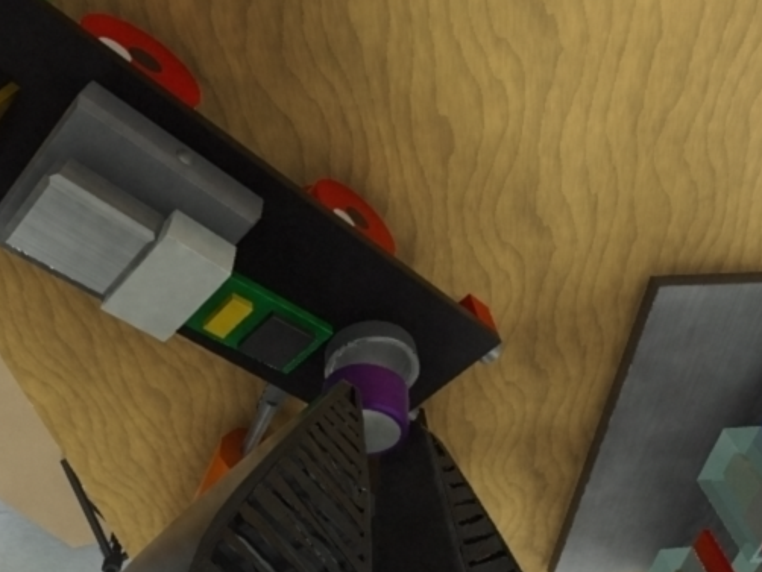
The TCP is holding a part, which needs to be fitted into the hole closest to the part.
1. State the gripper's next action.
Swing the part's rear end 8 degrees right and 4 degrees closer to the camera, pivoting on its leading end. Move the part 2.0 mm right and 11.4 mm farther from the camera. Then slide it straight in.
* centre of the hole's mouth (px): (372, 372)
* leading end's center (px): (365, 389)
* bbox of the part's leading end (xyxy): [323, 361, 408, 414]
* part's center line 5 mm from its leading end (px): (364, 409)
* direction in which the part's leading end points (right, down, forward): [0.04, -0.58, 0.81]
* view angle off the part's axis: 53 degrees
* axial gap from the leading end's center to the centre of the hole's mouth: 14.8 mm
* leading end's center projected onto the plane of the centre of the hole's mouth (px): (360, 339)
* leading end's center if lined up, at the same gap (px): (378, 423)
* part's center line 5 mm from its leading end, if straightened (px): (367, 408)
